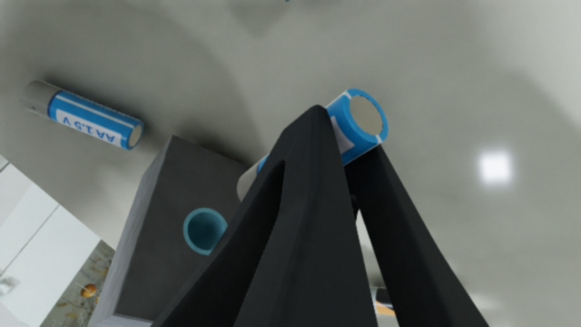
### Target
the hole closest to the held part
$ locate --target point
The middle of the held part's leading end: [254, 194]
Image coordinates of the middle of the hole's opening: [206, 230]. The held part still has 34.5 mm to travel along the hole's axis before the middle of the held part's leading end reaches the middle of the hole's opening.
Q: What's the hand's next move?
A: Move the held part 1.0 mm left and 1.9 mm down in the image. Then guide it straight in.
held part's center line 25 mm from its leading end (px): [300, 161]
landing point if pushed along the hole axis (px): [209, 226]
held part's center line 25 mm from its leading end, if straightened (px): [300, 160]
